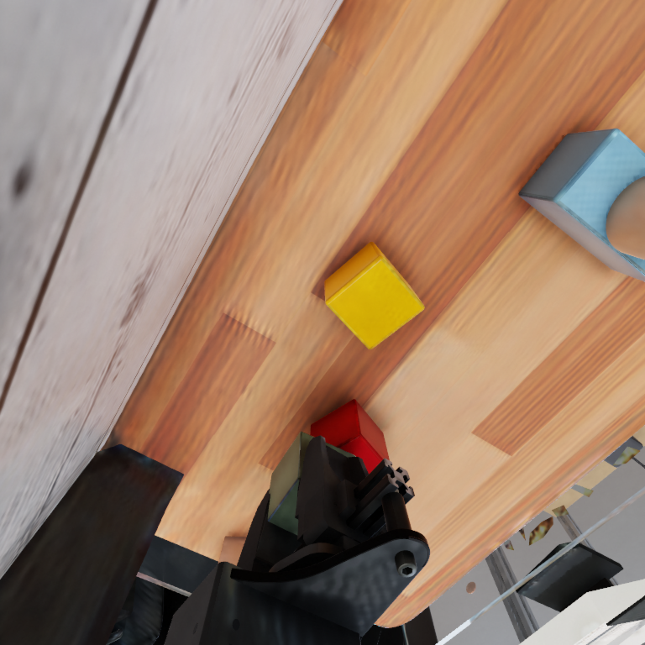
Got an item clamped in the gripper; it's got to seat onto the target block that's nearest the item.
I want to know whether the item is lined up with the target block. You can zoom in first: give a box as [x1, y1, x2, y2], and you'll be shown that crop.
[130, 270, 440, 580]
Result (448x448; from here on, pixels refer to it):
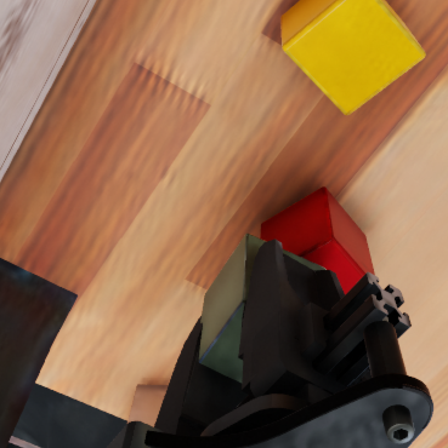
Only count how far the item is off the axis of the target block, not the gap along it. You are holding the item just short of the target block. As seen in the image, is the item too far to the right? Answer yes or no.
No
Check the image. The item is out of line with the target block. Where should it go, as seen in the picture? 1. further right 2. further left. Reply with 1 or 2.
1
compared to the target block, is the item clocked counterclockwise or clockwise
counterclockwise
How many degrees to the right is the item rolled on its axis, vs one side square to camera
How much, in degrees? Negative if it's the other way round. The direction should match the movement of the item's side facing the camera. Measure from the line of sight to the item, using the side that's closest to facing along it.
29
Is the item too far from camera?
No
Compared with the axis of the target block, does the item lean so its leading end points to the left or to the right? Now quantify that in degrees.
1 degree left
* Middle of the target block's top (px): (319, 286)
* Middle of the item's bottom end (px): (264, 280)
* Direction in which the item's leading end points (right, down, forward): [-0.02, -0.38, 0.93]
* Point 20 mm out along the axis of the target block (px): (324, 336)
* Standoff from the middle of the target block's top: 3.9 mm
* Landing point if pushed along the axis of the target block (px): (264, 272)
